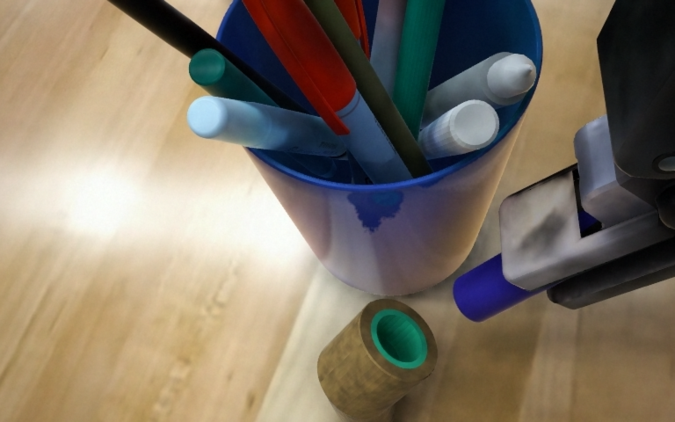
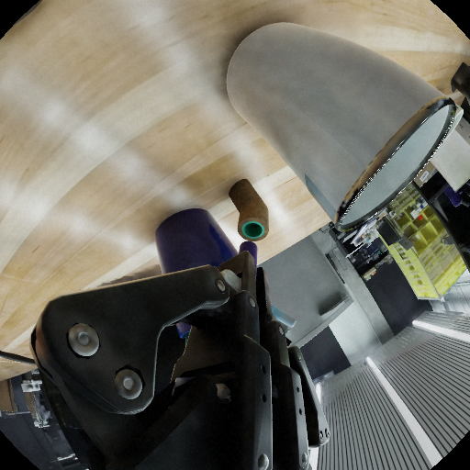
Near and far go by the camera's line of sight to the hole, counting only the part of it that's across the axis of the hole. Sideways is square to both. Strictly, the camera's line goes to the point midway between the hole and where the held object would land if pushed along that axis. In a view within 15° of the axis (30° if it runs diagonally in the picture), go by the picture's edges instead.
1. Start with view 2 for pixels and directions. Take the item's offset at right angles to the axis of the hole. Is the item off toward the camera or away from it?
toward

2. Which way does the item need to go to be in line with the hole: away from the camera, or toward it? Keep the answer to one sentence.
It needs to go away from the camera.

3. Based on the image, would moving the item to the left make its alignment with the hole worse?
Yes

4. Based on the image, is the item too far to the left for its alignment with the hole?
Yes

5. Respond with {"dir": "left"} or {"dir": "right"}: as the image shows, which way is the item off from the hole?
{"dir": "left"}

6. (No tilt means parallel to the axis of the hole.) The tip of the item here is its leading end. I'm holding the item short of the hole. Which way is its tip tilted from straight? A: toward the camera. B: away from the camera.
B

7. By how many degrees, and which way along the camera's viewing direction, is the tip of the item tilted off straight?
9.7° away from the camera

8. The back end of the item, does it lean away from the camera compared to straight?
No
